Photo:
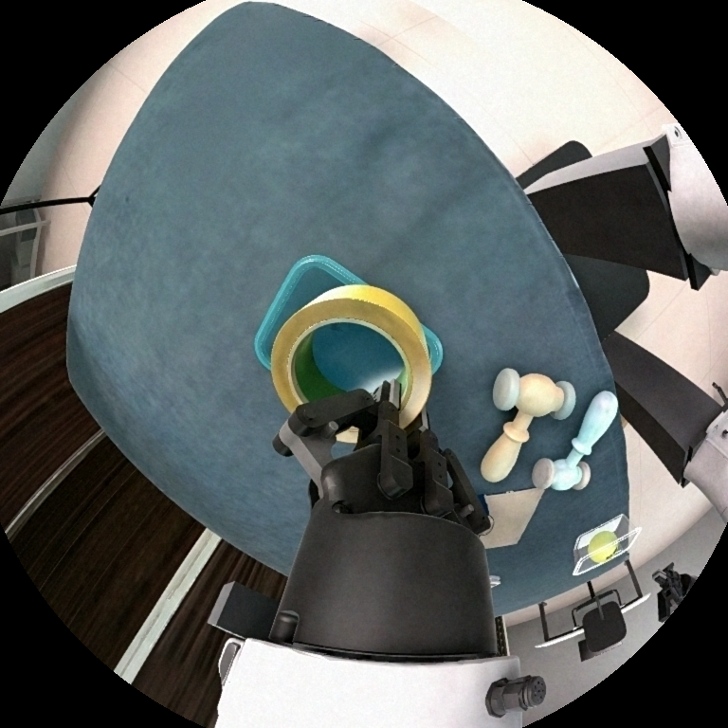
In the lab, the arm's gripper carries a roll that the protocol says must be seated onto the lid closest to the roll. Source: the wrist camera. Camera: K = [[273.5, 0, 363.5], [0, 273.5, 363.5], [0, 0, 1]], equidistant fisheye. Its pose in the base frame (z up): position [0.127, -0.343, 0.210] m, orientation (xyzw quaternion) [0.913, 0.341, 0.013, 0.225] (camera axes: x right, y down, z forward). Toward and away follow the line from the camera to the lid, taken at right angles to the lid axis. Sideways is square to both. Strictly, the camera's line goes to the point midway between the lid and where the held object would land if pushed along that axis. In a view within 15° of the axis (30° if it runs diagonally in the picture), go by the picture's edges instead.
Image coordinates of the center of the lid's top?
(341, 353)

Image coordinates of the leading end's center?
(358, 351)

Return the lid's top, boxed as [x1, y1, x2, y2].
[249, 249, 450, 436]

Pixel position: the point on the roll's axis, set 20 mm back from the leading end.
(354, 362)

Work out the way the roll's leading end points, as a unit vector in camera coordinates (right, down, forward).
[0.13, -0.43, 0.90]

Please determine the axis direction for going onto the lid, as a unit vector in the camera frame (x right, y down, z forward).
[0.13, -0.42, 0.90]

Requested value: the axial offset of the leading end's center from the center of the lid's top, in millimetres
5.3

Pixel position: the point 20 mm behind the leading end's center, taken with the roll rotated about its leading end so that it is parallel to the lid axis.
(354, 362)

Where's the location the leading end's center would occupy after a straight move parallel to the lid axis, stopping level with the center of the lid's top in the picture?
(359, 349)

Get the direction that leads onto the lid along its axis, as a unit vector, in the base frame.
[0.00, 0.00, -1.00]

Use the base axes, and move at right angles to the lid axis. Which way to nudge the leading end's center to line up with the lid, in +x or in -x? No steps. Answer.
-x

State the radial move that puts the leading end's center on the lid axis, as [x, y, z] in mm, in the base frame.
[-8.8, -12.9, 0.0]

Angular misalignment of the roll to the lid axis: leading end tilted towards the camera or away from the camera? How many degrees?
0.4° towards

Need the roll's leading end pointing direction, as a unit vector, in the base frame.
[0.00, 0.01, -1.00]

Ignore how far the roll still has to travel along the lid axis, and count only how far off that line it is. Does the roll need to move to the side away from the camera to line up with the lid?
Yes

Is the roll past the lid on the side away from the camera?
No
